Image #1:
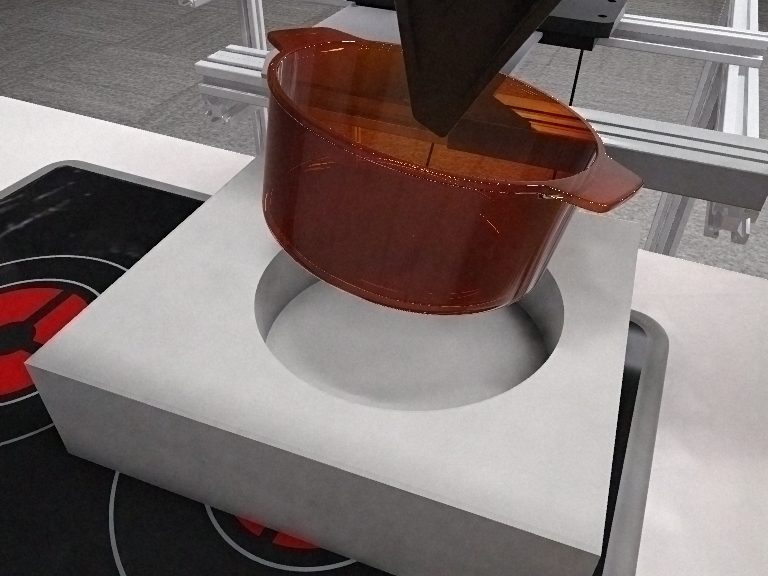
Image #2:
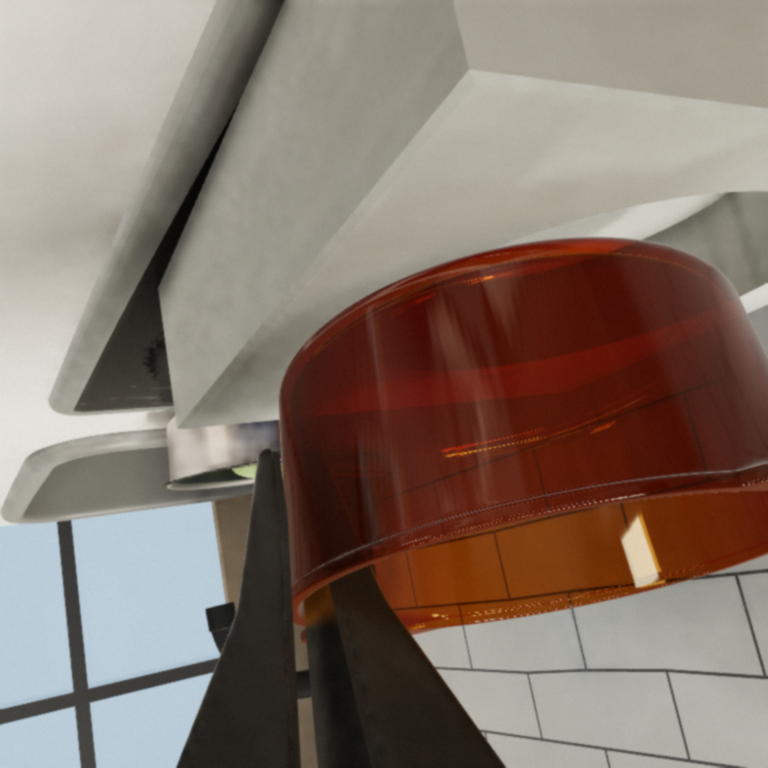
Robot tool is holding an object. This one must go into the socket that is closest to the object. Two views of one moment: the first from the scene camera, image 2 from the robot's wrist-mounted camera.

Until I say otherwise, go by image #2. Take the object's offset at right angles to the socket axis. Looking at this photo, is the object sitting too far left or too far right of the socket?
It's sitting too far left.
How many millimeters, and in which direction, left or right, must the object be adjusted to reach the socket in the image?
16.8 mm, right
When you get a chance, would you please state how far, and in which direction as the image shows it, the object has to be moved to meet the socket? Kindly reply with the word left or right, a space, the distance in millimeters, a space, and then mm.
right 16.8 mm
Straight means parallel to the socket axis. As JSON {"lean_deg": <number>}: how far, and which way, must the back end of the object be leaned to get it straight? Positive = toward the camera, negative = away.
{"lean_deg": -12}
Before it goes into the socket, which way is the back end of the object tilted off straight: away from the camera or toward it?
The back end is tilted 12° toward the camera.
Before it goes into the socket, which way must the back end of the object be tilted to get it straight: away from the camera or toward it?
The back end must be tilted 12° away from the camera.
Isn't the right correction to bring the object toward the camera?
No
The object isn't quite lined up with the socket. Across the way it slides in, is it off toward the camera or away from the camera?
toward
